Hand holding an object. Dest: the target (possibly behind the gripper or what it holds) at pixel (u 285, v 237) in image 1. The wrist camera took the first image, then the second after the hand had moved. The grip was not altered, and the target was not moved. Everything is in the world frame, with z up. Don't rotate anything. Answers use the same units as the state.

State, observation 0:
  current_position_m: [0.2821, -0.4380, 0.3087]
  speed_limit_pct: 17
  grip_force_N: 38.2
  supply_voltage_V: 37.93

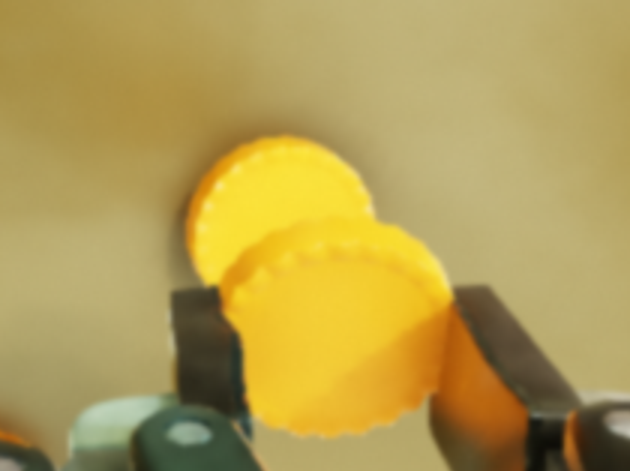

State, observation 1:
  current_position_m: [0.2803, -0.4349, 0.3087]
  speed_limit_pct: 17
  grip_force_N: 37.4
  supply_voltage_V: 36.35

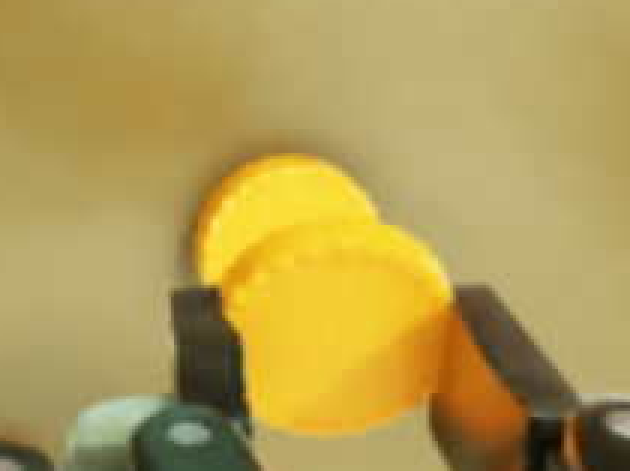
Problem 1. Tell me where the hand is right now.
[0.2803, -0.4349, 0.3087]
